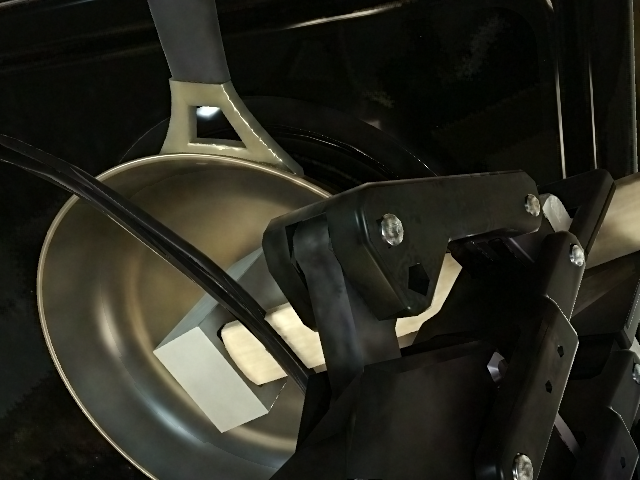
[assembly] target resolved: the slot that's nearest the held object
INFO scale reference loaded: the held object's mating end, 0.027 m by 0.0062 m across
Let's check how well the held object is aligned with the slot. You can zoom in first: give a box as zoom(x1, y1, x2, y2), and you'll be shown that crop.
zoom(120, 250, 290, 420)
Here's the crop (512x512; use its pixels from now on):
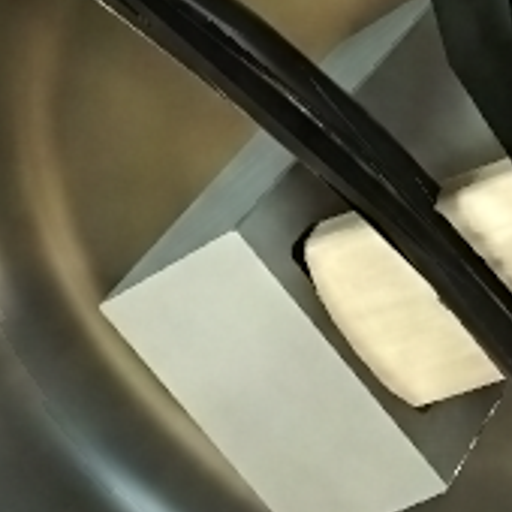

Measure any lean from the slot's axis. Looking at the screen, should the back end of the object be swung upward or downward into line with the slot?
upward

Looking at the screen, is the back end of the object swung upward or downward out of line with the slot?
downward

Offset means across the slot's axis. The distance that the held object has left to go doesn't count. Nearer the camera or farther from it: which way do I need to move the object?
Farther from it.

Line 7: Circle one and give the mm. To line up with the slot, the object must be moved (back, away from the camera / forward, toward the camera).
Back, away from the camera, 4.5 mm
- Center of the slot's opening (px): [368, 318]
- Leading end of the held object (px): [347, 321]
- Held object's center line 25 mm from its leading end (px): [497, 267]

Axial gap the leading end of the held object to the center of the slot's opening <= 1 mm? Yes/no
Yes
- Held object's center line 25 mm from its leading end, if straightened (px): [483, 252]
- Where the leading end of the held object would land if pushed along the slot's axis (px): [344, 323]
